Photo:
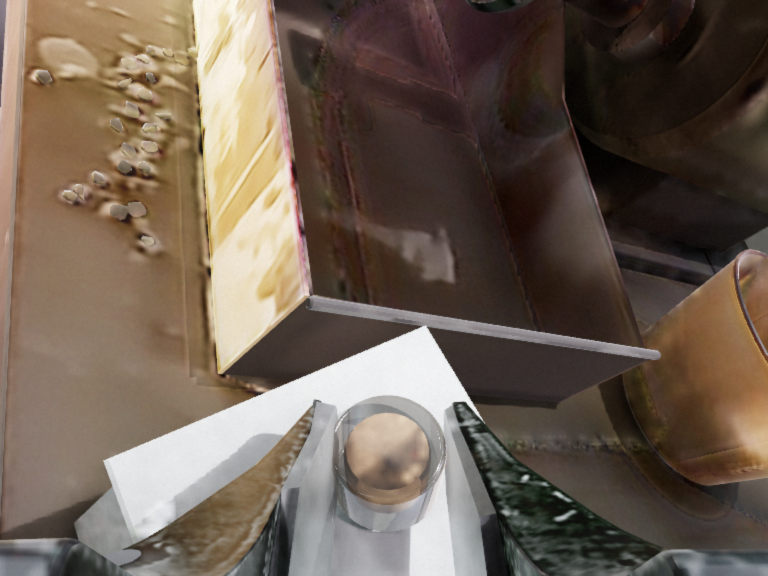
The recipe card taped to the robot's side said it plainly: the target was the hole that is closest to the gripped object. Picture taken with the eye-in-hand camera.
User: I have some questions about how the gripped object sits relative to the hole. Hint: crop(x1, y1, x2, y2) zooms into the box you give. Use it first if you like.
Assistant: crop(250, 276, 550, 576)
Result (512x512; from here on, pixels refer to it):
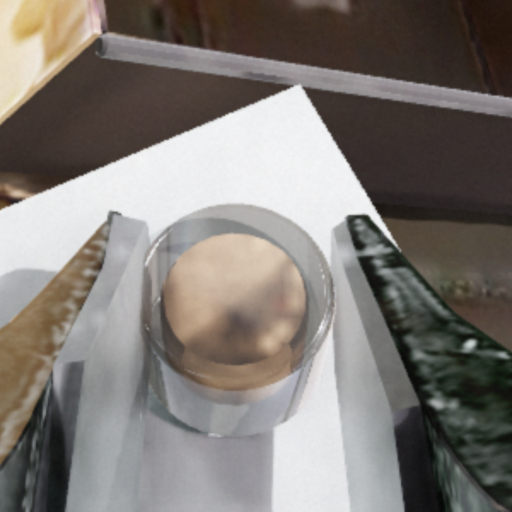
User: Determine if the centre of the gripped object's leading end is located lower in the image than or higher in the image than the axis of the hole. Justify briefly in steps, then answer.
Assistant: Leading end at (233, 344), hole at (215, 321)
Gap along the axis ≈ 3.7 mm
Pushed straight in, it lands at (228, 351)
Its miss has a component of 29.5 px toward the bottom of the picture
Scale that way ≈ 7.37 px/mm
Offset = 29.5 / 7.37 = 4.0 mm
=> lower
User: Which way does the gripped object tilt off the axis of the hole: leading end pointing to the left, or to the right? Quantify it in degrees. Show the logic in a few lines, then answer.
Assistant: Leading end at (233, 344)
10 mm back along its center line: (234, 312)
If it were straight, that would be at (249, 323)
The difference has a component of 14.6 px to the left
At about 7.83 px/mm, that's 14.6 / 7.83 = 1.9 mm
Its back end leans asin(1.9 / 10) = 11° that way, so its leading end points to the right
=> 11° right
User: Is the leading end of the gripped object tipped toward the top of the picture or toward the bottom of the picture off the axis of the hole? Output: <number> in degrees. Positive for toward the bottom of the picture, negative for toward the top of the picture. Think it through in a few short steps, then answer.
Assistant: Leading end at (233, 344)
10 mm back along its center line: (234, 312)
If it were straight, that would be at (249, 323)
The difference has a component of 11.0 px toward the top of the picture
At about 7.92 px/mm, that's 11.0 / 7.92 = 1.4 mm
Its back end leans asin(1.4 / 10) = 8° that way, so its leading end points toward the bottom of the picture
=> 8
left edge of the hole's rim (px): (106, 315)
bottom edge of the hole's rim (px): (215, 436)
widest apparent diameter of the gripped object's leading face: 186 px
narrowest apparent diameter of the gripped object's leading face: 177 px
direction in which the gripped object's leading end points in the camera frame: [-0.01, 0.62, 0.78]
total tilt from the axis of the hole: 13°
